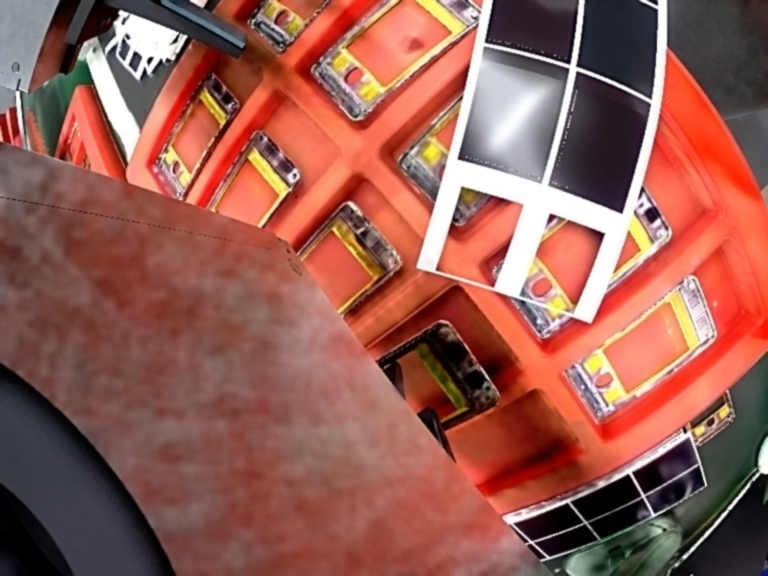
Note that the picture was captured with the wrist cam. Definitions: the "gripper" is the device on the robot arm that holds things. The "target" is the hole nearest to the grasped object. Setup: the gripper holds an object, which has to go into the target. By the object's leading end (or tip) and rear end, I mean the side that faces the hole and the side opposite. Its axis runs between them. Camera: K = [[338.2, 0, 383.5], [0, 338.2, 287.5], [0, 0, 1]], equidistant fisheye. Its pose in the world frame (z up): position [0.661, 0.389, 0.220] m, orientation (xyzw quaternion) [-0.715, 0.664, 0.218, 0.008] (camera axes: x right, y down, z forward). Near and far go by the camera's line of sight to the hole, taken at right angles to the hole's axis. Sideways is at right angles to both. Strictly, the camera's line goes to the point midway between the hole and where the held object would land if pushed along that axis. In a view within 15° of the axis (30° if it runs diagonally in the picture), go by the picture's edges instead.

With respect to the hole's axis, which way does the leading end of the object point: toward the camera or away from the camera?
away
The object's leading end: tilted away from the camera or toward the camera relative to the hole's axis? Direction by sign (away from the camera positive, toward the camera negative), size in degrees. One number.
5
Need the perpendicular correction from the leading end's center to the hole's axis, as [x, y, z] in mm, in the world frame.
[-9.0, 2.1, 0.0]
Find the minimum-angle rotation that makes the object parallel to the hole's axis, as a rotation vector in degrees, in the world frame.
[-3, -4, 0]
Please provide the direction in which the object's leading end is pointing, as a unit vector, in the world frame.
[-0.06, 0.06, -1.00]
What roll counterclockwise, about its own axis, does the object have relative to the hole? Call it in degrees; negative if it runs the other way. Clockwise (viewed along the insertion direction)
-5
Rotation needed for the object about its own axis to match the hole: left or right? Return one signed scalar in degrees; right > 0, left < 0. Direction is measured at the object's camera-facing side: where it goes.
-5
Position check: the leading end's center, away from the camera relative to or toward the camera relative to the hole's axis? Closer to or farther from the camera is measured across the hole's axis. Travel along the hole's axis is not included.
toward
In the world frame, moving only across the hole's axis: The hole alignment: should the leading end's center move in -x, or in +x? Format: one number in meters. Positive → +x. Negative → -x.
-0.0090
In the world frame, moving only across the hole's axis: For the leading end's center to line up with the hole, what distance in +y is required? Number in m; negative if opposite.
0.0021
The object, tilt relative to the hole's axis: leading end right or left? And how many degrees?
left, 2°
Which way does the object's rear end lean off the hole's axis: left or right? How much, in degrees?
right, 2°
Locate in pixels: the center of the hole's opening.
[405, 384]
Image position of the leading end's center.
[393, 403]
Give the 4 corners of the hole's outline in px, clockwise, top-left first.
[308, 391], [454, 278], [527, 369], [370, 455]
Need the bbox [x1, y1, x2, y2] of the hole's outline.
[308, 278, 527, 455]
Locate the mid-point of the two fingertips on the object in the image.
[392, 405]
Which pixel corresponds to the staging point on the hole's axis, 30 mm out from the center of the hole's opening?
[389, 414]
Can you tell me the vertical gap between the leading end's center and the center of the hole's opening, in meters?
0.0313 m
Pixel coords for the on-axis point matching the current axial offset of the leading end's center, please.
[389, 416]
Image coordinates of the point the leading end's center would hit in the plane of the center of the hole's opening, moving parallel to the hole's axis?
[409, 372]
